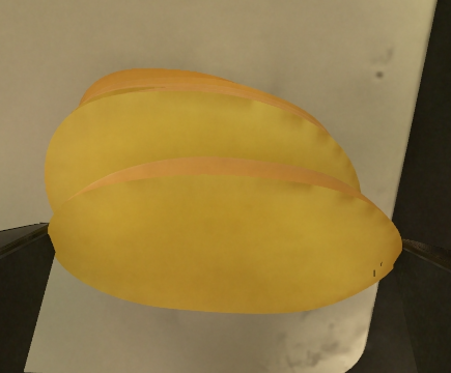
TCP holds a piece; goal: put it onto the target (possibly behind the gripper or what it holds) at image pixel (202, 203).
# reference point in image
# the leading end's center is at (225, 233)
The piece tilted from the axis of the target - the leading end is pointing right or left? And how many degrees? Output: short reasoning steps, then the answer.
Leading end at (225, 233)
10 mm back along its center line: (224, 276)
If it were straight, that would be at (224, 261)
The difference has a component of 1.3 px right
At about 5.3 px/mm, that's 1.3 / 5.3 = 0.2 mm
Its back end leans asin(0.2 / 10) = 1° that way, so its leading end points left
Answer: left, 1°
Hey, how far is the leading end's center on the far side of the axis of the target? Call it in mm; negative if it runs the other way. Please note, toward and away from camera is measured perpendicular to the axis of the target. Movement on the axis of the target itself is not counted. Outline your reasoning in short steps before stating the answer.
Leading end at (225, 233), target at (202, 203)
Gap along the axis ≈ 13.4 mm
Pushed straight on, it lands at (225, 202)
Its miss has a component of 2.9 px closer to the camera
Scale that way ≈ 3.9 px/mm
Offset = 2.9 / 3.9 = 0.7 mm
Answer: -0.7
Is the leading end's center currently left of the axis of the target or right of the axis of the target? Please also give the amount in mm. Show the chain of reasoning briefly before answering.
Leading end at (225, 233), target at (202, 203)
Gap along the axis ≈ 13.4 mm
Pushed straight on, it lands at (225, 202)
Its miss has a component of 22.5 px right
Scale that way ≈ 4.43 px/mm
Offset = 22.5 / 4.43 = 5.1 mm
Answer: right, 5.1 mm
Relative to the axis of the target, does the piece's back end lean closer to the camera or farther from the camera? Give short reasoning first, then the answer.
Leading end at (225, 233)
10 mm back along its center line: (224, 276)
If it were straight, that would be at (224, 261)
The difference has a component of 18.5 px farther from the camera
At about 4.37 px/mm, that's 18.5 / 4.37 = 4.2 mm
Its back end leans asin(4.2 / 10) = 25° that way, so its leading end points closer to the camera
Answer: farther
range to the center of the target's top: 12.0 cm
